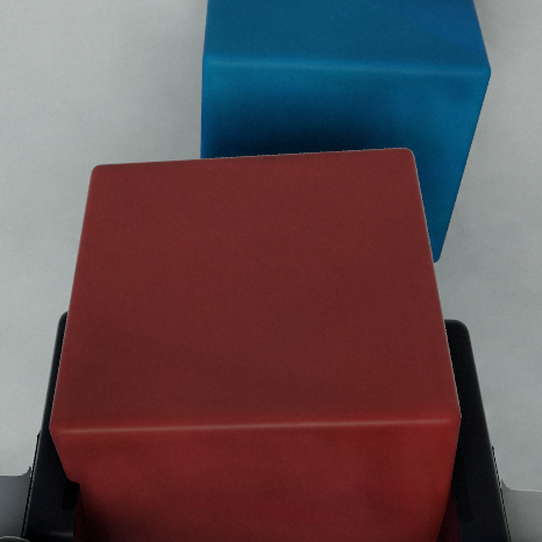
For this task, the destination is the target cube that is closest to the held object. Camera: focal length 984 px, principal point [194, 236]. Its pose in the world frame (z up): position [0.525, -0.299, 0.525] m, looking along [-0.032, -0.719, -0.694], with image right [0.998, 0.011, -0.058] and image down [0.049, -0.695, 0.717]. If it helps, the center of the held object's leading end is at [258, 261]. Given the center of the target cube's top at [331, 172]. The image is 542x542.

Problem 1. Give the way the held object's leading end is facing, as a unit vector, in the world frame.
[-0.02, 0.00, -1.00]
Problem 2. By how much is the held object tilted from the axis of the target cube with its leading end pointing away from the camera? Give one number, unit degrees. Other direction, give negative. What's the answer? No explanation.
0
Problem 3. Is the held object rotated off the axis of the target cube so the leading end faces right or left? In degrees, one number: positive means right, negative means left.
-1
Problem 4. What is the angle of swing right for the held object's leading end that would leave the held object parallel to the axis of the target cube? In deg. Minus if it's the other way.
1
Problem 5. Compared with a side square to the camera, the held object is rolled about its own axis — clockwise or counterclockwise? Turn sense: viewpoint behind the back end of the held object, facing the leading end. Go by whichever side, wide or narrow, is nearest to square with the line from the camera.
Counterclockwise
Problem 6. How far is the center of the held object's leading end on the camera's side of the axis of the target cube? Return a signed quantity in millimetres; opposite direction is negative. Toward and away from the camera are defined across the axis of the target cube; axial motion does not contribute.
3
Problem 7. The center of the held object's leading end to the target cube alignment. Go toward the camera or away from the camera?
Away
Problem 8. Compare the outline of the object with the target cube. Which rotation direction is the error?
Counterclockwise
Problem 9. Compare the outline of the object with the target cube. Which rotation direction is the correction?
Clockwise
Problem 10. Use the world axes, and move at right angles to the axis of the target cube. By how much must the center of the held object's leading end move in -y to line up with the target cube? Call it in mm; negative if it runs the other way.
1
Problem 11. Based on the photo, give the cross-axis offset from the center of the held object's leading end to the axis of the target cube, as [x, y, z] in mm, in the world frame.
[13.5, -1.3, 0.0]
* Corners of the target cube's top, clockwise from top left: [201, 58], [495, 70], [439, 267], [197, 255]
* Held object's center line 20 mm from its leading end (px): [259, 355]
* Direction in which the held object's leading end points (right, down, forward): [0.04, -0.72, 0.70]
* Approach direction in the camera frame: [0.06, -0.72, 0.69]
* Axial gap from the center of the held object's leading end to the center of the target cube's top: 25 mm
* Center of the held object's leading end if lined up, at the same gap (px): [337, 270]
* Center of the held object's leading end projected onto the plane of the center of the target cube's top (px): [260, 163]
